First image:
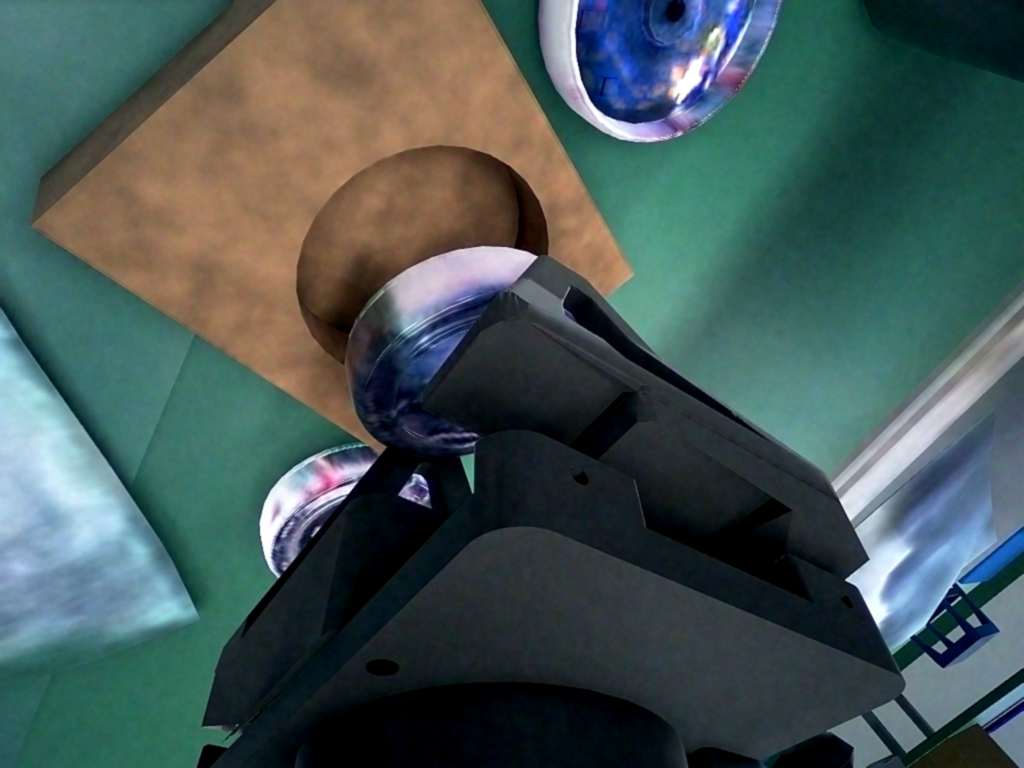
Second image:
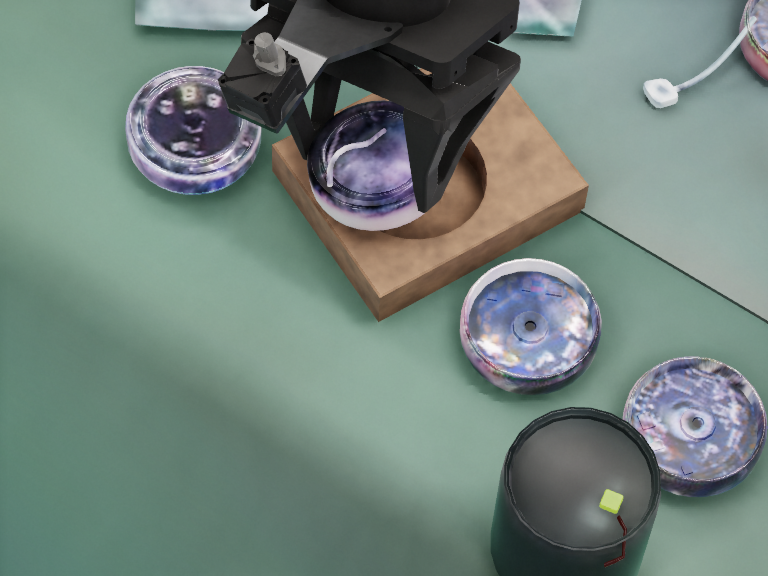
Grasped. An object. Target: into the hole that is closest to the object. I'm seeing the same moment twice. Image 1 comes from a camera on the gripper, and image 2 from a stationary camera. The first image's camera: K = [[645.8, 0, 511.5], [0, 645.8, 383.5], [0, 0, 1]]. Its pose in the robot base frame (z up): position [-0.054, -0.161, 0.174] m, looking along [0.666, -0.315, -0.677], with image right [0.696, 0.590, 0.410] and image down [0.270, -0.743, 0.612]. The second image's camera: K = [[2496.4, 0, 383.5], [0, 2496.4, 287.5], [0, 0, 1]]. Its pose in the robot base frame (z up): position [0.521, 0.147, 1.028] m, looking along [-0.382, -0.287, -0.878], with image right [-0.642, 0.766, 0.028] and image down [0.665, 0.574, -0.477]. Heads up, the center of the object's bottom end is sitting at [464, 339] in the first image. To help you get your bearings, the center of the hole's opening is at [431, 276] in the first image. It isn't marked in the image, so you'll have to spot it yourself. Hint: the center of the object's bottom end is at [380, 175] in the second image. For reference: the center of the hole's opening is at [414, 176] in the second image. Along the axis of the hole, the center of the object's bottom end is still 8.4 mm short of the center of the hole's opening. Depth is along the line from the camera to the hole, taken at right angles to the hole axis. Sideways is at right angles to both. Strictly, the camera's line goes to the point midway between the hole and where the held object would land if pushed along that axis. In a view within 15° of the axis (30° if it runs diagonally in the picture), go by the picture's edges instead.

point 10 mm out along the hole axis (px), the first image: [444, 296]
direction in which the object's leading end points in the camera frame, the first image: [-0.32, -0.74, 0.59]
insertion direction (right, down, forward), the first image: [-0.41, -0.61, 0.68]
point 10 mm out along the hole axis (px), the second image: [415, 165]
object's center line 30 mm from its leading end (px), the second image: [371, 136]
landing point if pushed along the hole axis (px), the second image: [379, 185]
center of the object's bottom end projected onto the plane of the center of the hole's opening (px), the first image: [453, 322]
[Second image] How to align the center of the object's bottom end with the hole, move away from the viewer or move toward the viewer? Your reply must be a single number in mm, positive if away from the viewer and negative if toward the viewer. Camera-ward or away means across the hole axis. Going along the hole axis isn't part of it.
5.9
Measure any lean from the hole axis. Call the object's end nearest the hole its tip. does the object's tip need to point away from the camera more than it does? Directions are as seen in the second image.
yes
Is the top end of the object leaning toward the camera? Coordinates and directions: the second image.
No
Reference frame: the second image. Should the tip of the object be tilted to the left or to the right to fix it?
The tip should be tilted to the left.
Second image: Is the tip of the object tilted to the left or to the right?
The tip is tilted to the right.
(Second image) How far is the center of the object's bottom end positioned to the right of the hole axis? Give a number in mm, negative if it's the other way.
-15.8
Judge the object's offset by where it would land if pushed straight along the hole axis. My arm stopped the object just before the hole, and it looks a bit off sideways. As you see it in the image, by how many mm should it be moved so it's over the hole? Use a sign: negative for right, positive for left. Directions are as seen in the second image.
-15.8 mm
